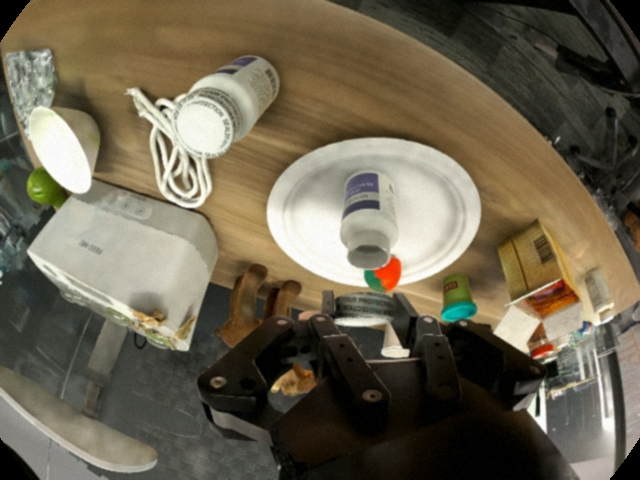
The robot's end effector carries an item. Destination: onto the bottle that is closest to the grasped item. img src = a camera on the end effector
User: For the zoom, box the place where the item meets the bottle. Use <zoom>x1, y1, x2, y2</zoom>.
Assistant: <zoom>270, 200, 410, 340</zoom>
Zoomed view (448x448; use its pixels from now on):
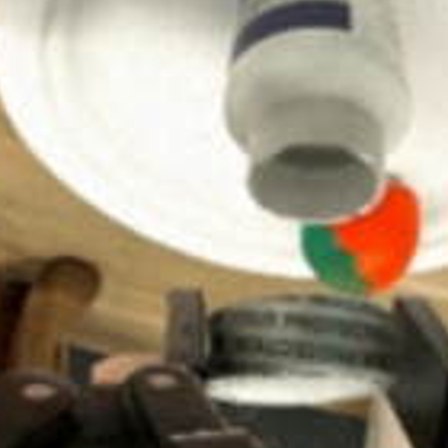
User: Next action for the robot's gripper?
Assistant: Tilt the item's rear end 4° left and 12° closer to the camera, pivoting on its leading end. Shift the item 2.8 mm right. Then push it straight on.
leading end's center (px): [297, 318]
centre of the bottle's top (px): [316, 186]
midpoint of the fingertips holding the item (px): [293, 335]
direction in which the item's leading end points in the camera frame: [0.03, -0.89, 0.46]
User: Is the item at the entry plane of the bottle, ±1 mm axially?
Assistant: no
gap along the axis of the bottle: 33.8 mm
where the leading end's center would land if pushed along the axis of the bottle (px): [303, 184]
